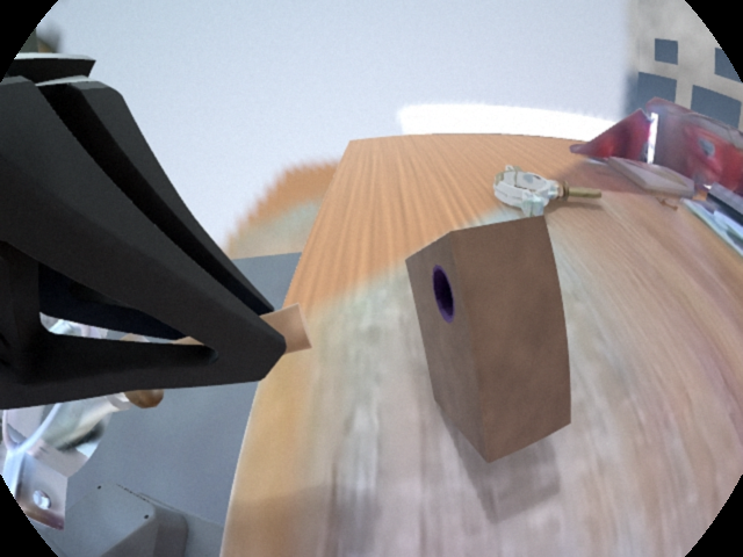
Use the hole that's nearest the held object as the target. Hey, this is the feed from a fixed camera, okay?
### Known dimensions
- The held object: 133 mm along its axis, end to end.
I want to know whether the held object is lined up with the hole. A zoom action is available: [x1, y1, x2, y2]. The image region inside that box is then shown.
[250, 160, 570, 480]
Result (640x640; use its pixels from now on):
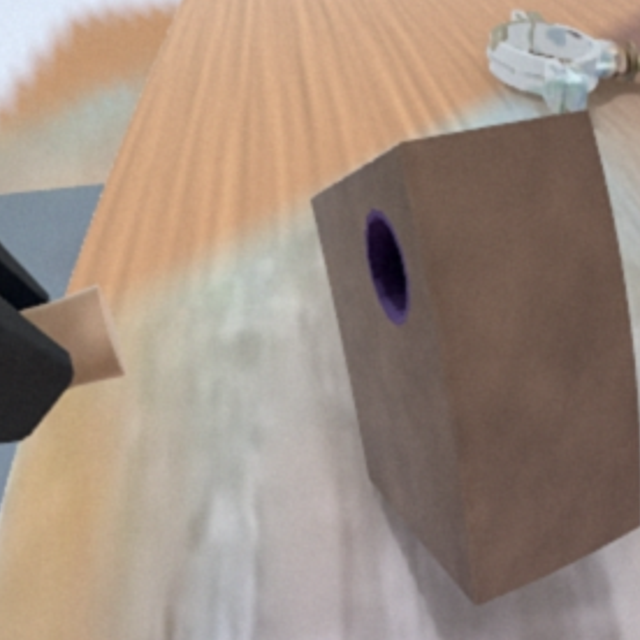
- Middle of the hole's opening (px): x=385, y=267
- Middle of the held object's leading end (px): x=112, y=330
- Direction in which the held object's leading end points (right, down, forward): [0.94, -0.29, 0.17]
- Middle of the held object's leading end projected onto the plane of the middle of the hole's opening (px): x=399, y=264

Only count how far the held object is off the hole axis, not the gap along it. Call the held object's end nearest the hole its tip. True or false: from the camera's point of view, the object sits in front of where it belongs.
True

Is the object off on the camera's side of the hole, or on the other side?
the camera's side

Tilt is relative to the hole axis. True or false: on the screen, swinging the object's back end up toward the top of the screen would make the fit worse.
False

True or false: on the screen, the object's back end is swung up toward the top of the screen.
False

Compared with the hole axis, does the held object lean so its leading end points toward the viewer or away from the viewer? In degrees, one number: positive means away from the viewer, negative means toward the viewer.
4

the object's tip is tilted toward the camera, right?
no
